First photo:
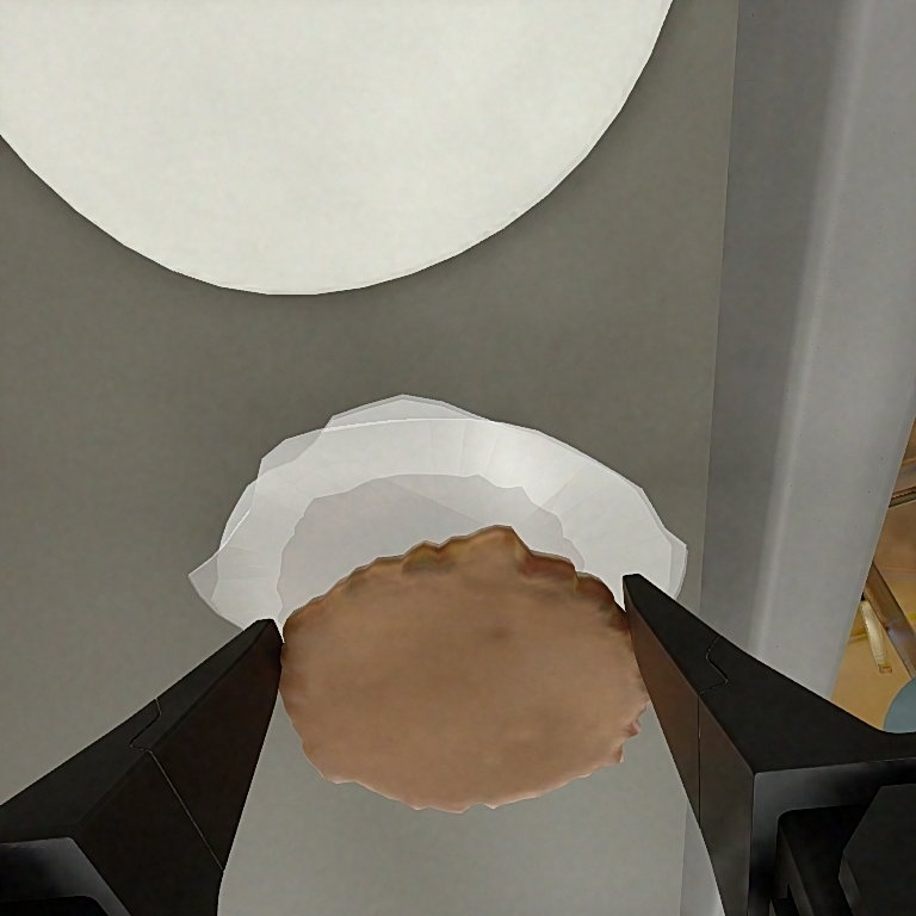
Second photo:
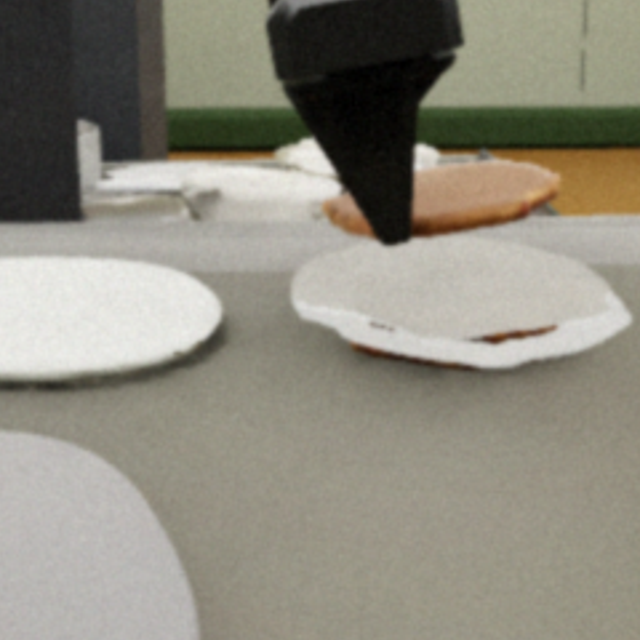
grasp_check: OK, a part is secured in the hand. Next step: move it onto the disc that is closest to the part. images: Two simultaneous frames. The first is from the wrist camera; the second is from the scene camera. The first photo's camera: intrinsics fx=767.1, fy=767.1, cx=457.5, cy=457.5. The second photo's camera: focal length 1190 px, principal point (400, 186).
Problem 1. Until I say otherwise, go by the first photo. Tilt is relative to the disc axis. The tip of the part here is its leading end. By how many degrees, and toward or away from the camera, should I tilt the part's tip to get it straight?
10 degrees, toward the camera.
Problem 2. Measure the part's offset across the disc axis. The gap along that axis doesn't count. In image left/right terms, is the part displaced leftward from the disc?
No
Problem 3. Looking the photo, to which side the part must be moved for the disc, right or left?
Left
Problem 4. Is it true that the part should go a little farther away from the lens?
Yes
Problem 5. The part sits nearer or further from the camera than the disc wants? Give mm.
Nearer, 5.3 mm.
